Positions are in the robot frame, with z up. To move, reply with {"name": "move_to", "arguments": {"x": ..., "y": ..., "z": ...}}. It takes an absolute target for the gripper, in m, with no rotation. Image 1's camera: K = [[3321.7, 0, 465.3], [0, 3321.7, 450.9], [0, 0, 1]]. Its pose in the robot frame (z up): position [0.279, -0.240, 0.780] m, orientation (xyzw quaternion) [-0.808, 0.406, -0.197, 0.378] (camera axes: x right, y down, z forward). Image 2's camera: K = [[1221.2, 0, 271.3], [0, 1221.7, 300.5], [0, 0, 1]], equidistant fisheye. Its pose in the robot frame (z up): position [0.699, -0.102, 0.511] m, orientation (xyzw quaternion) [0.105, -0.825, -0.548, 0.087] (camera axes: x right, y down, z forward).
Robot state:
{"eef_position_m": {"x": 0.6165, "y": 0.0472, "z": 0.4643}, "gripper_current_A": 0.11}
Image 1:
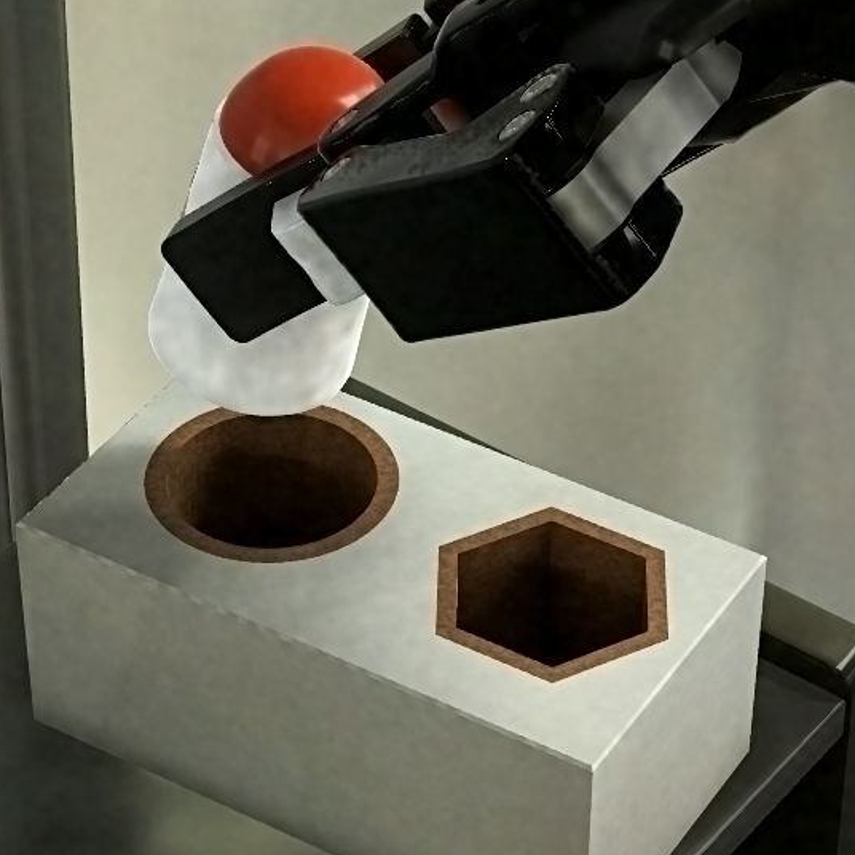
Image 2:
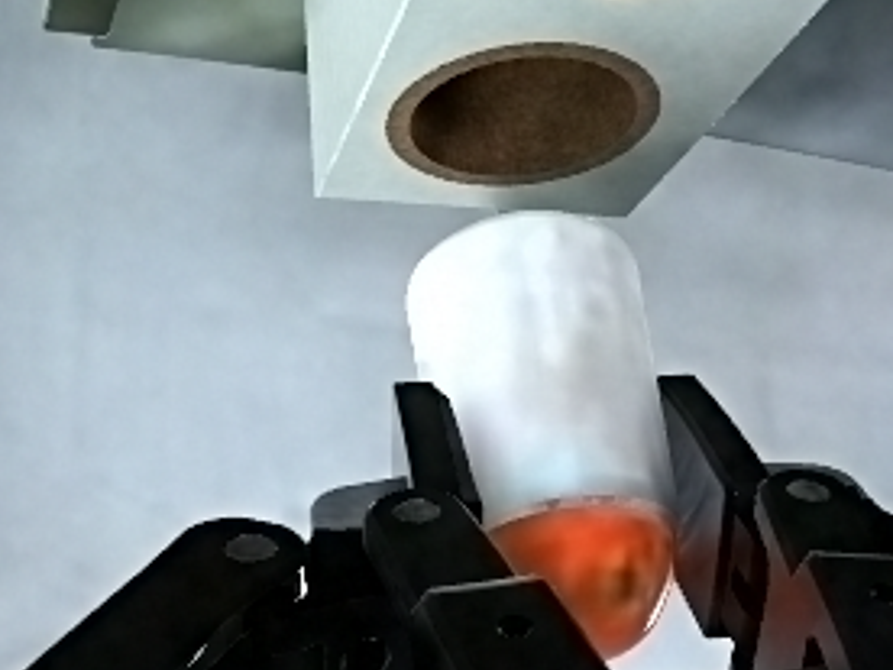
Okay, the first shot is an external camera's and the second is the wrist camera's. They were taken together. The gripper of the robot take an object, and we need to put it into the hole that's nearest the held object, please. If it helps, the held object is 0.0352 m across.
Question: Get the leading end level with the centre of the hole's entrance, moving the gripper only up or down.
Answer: {"name": "move_to", "arguments": {"x": 0.6165, "y": 0.0472, "z": 0.4392}}
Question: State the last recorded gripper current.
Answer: 0.11 A
